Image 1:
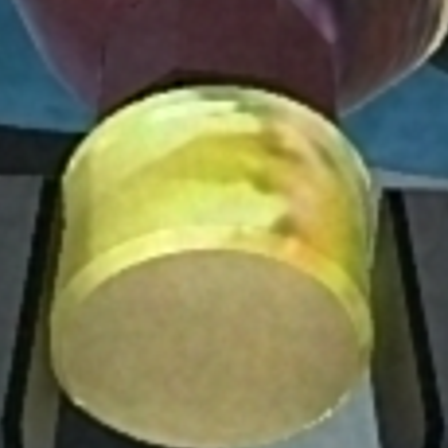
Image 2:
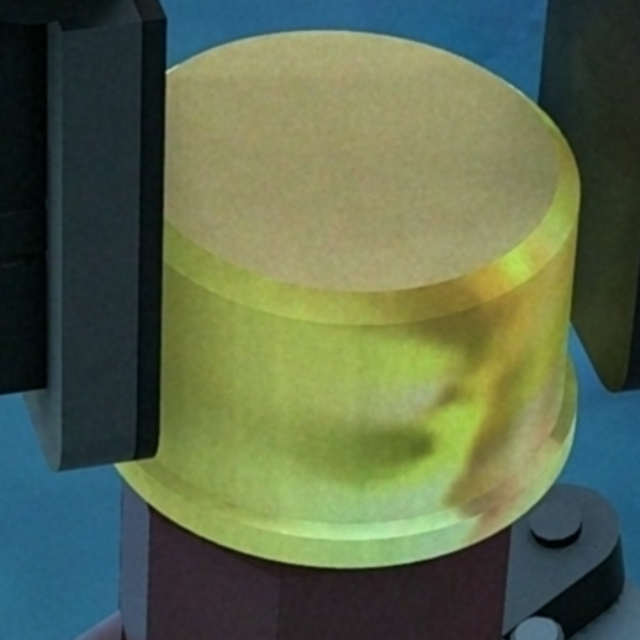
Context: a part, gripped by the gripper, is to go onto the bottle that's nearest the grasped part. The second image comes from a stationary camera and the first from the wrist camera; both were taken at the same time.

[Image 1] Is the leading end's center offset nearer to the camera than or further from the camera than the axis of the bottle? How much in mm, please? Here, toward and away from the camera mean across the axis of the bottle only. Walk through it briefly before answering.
Image 1: leading end at (218, 208), bottle at (215, 172)
Image 2: leading end at (334, 411), bottle at (320, 444)
Let g be the gap along the axis, d the offset away from image 1's camera, and s the offset to the right in image 1
s ≈ 0.4 mm
In image 1 it looks 3.9 mm out along the axis: 0.6 g + 0.8 d = 3.9
In image 2 it looks 2.3 mm out along the axis: 0.75 g - 0.63 d + 0.2 s = 2.3
Solving: g = 4.3 mm, d = 1.6 mm
So: 1.6 mm further
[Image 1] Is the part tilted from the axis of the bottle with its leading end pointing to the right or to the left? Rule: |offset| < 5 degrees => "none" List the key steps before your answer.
Leading end at (218, 208)
20 mm back along its center line: (217, 337)
If it were straight, that would be at (214, 336)
The difference has a component of 2.8 px to the right
At about 10.31 px/mm, that's 2.8 / 10.31 = 0.3 mm
Its tail end leans asin(0.3 / 20) = 1° that way, so its leading end points to the left
So: none
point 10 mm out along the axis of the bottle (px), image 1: (213, 230)
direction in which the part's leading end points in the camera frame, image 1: [-0.08, -0.65, 0.75]
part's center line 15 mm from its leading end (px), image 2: (346, 244)
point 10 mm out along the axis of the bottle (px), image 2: (325, 335)
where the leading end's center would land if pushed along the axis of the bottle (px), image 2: (332, 458)
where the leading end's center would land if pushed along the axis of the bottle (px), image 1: (218, 184)
